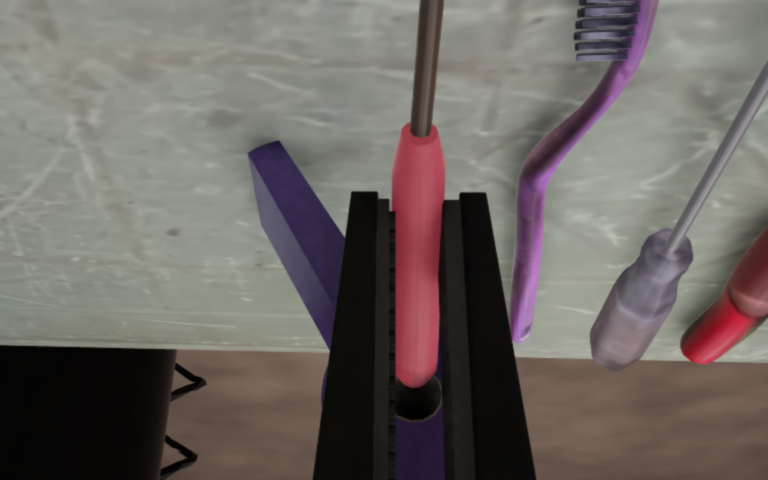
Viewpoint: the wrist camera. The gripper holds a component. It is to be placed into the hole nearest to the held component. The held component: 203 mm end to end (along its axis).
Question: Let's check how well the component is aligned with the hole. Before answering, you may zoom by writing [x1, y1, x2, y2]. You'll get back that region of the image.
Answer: [320, 290, 490, 460]
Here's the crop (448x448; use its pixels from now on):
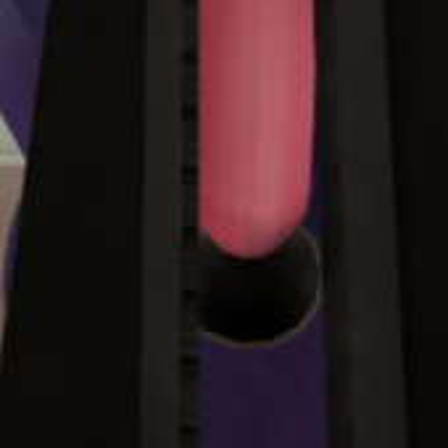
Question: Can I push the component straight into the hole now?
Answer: No. Swing the component's back end 2.2° right and 9.9° to the near side, pivoting on its leading end. Move the component 0.0038 m to the near side. Then push it straight in.
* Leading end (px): (248, 222)
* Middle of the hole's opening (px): (246, 274)
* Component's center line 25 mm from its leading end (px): (258, 46)
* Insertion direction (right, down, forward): [-0.02, 0.51, 0.86]
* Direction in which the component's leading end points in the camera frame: [-0.01, 0.65, 0.76]
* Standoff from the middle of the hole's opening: 0.0020 m
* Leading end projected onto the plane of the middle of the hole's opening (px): (247, 231)
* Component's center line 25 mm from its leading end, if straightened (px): (264, 96)
